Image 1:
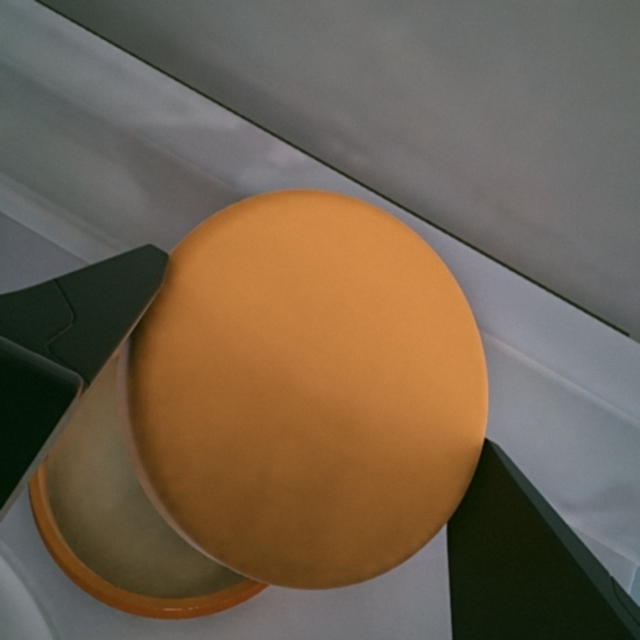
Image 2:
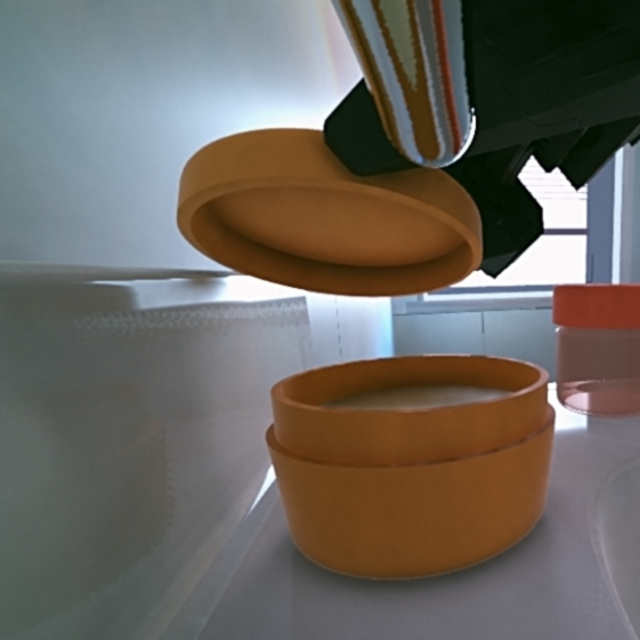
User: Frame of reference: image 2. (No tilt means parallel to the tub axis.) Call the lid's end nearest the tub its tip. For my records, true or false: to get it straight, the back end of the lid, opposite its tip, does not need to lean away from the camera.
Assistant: True
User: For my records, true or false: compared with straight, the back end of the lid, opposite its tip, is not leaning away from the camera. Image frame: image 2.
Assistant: False
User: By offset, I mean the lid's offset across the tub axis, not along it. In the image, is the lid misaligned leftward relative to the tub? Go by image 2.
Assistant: Yes
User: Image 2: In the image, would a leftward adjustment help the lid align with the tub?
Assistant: No
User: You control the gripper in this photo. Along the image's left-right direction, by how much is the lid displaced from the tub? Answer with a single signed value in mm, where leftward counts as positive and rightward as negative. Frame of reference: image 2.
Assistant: +16 mm
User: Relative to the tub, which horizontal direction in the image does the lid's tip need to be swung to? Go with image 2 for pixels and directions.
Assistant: Right
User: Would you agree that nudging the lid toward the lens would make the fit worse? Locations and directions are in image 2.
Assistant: No
